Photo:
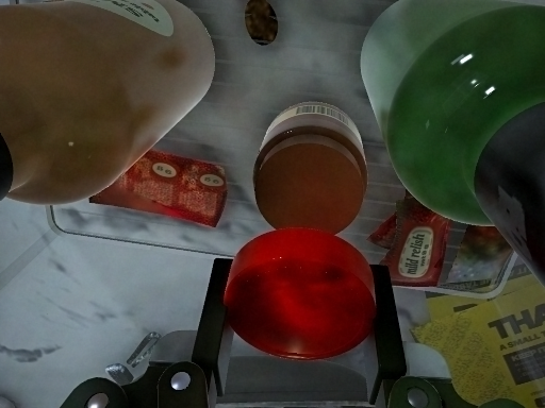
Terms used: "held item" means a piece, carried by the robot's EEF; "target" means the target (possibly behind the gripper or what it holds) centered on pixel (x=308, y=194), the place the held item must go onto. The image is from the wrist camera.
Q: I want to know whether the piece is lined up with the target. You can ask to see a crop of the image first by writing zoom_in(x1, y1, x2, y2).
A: zoom_in(160, 80, 460, 380)
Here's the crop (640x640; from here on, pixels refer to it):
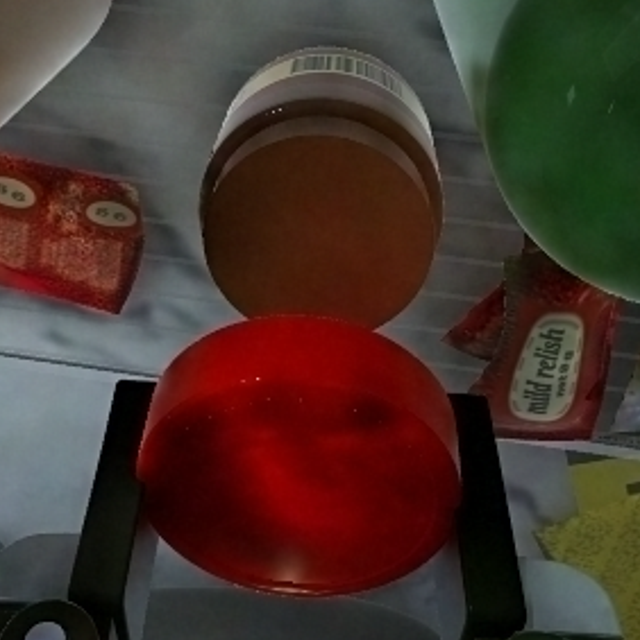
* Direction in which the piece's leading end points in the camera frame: [0.11, -0.57, 0.81]
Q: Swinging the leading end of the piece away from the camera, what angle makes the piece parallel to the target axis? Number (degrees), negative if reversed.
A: 8
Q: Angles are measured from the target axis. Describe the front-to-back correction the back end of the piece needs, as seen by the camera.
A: Leaning toward the camera
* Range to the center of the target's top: 15.9 cm
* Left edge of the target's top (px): (201,233)
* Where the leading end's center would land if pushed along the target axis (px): (311,314)
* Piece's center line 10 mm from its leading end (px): (296,485)
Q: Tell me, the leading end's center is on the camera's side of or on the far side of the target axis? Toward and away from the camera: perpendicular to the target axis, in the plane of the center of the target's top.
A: Far side
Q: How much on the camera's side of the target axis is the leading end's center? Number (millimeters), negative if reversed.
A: -14.1
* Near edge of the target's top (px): (326,134)
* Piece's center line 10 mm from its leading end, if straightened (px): (296,478)
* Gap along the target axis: 34.2 mm
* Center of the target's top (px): (316,244)
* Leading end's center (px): (300,433)
